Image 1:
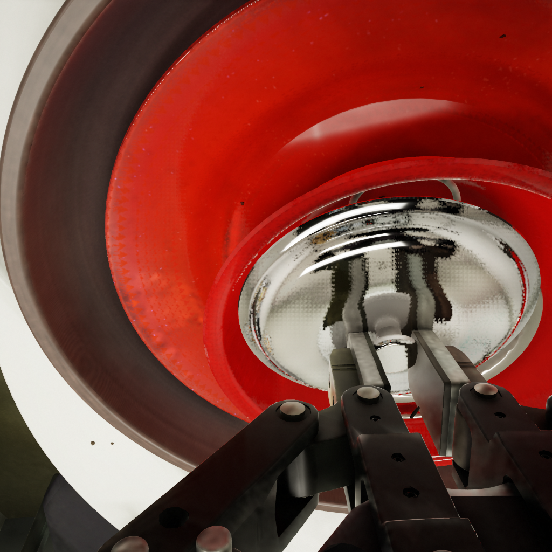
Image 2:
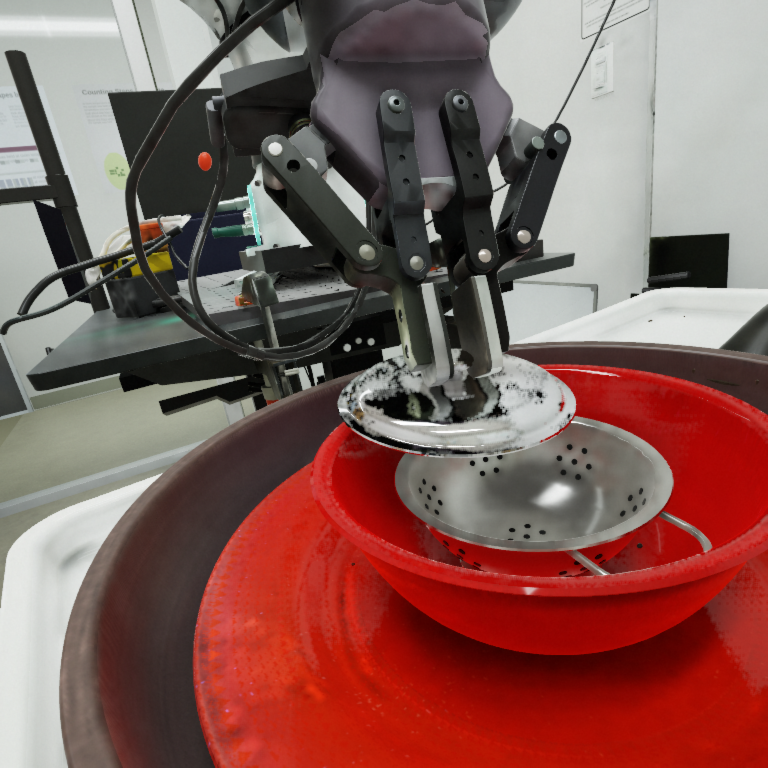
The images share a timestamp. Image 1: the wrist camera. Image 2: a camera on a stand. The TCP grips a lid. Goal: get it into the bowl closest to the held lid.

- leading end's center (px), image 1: [384, 313]
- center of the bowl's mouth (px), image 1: [415, 354]
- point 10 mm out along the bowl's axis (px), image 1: [419, 375]
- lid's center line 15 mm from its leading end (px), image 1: [391, 350]
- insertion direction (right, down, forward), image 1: [0.06, -0.64, 0.76]
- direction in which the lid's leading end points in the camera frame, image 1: [-0.01, -0.72, 0.70]
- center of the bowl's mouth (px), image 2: [524, 432]
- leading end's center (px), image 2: [452, 396]
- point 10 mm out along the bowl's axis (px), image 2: [522, 408]
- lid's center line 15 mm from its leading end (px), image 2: [452, 363]
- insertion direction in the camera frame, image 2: [0.15, 0.94, 0.32]
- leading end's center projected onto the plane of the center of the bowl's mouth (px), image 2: [455, 415]
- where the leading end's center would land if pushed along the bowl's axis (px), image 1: [382, 295]

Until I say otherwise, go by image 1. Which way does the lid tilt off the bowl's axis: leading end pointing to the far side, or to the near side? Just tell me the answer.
near side

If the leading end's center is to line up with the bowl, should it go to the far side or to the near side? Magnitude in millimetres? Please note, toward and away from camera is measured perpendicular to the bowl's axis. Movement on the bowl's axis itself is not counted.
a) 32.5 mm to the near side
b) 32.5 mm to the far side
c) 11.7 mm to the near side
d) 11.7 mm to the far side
b

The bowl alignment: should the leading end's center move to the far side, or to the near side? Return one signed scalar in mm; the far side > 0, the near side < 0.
32.5

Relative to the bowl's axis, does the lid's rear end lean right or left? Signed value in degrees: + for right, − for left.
2

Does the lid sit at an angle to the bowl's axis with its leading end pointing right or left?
left

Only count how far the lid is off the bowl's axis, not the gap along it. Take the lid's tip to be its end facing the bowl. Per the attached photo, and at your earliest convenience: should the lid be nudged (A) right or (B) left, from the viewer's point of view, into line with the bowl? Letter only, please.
A
